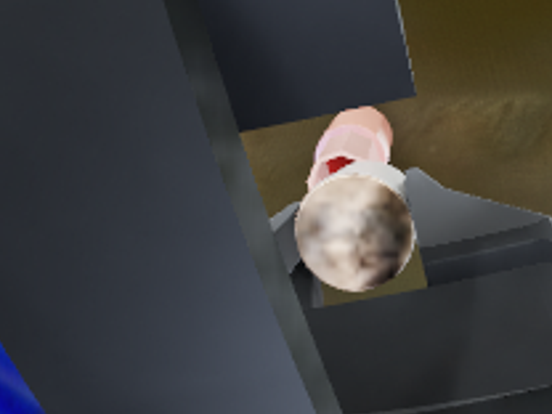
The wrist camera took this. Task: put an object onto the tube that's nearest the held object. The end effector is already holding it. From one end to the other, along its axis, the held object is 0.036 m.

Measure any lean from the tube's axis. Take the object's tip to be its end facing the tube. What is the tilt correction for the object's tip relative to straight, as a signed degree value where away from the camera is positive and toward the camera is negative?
-8°
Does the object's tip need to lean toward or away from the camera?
It needs to lean toward the camera.
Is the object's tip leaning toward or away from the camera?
It's leaning away from the camera.
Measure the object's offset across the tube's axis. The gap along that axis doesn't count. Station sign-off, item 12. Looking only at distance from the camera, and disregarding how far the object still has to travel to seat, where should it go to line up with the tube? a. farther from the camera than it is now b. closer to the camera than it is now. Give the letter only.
a
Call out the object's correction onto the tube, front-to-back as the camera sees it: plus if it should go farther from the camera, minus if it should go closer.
+3.5 mm
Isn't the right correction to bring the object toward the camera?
No
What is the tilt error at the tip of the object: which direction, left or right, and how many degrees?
Right, 4°
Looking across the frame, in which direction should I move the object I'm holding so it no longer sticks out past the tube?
To the left.
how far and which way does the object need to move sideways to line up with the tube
9.6 mm left
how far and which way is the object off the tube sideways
9.6 mm right
